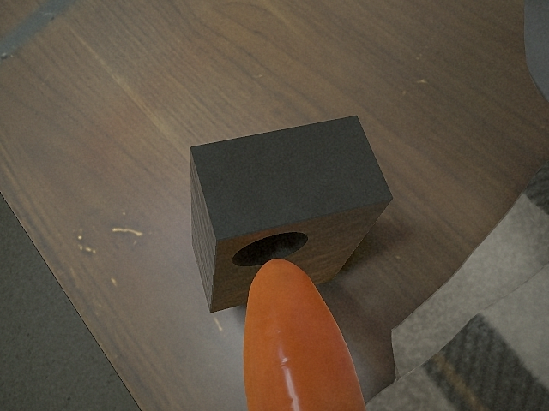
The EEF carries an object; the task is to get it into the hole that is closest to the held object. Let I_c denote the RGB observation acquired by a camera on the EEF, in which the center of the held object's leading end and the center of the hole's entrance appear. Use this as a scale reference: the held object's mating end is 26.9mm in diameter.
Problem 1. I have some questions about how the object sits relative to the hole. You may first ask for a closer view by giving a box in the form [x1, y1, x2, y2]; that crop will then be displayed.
[160, 121, 450, 411]
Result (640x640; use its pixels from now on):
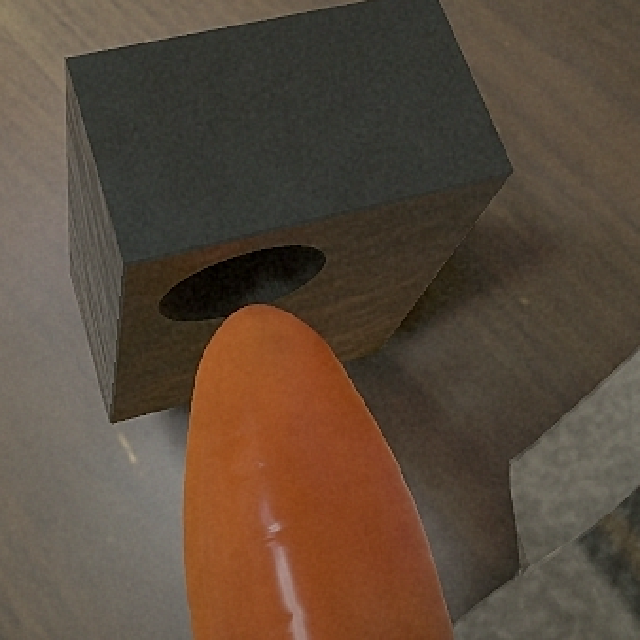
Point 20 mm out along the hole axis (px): (277,393)
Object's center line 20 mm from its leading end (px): (275,422)
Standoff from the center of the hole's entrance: 6 mm
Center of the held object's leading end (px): (250,306)
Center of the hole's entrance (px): (242,285)
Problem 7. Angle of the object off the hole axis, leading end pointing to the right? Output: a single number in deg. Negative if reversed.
5
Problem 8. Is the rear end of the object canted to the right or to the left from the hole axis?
Left
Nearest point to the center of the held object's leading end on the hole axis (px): (252,314)
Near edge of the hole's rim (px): (233,257)
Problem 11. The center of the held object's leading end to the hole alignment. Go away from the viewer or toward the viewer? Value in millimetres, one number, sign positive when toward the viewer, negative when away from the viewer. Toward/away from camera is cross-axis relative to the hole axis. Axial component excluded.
-5
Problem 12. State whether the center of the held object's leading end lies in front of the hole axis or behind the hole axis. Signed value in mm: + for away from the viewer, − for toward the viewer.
-5
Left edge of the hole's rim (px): (157,313)
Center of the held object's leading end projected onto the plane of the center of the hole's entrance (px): (241,276)
